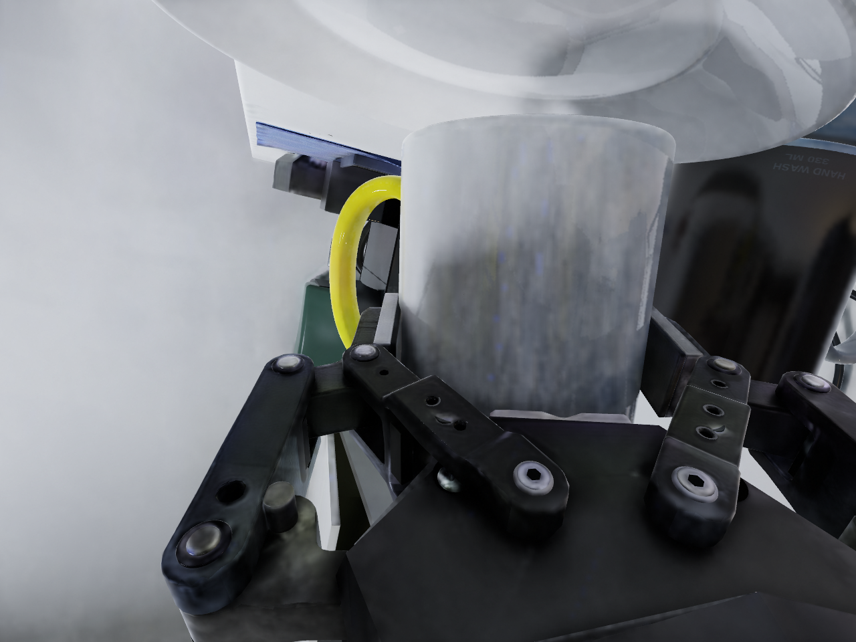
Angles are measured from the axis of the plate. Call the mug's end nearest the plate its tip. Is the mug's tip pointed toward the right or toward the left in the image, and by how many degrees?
Toward the left, 10°

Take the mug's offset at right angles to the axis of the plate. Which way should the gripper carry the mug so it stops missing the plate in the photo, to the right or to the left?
It should carry it to the left.

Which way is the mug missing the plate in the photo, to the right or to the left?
It's missing it to the right.

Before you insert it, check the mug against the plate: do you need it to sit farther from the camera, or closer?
Farther

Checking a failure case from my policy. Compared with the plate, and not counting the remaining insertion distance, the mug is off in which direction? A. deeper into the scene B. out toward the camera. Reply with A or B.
B
